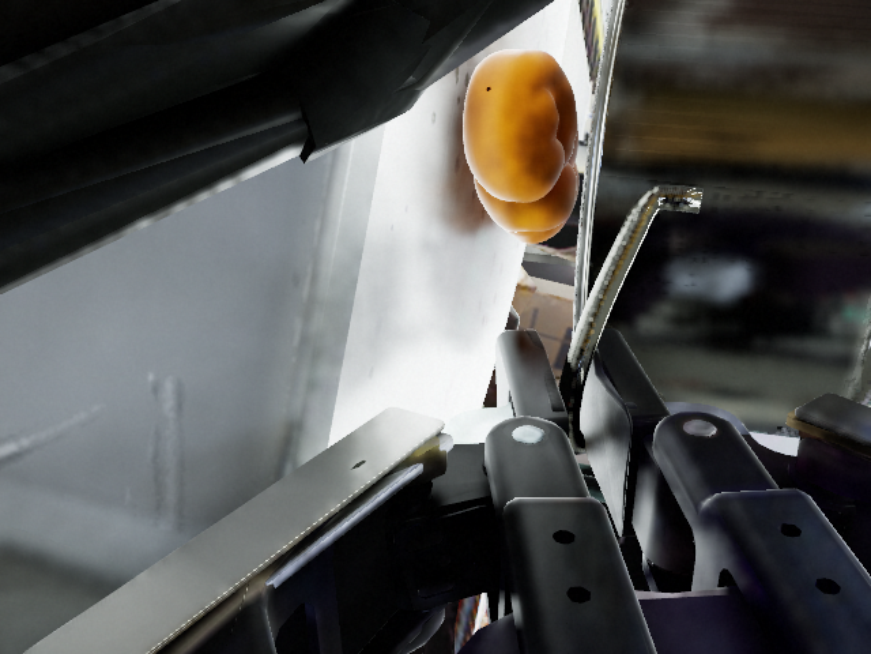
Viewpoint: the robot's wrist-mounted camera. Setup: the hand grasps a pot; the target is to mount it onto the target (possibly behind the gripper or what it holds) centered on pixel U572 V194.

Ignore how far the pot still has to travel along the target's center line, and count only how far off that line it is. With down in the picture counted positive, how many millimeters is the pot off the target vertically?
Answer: -8.3 mm
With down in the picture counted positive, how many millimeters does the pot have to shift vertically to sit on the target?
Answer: 8.3 mm
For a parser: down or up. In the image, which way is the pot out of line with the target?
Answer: up
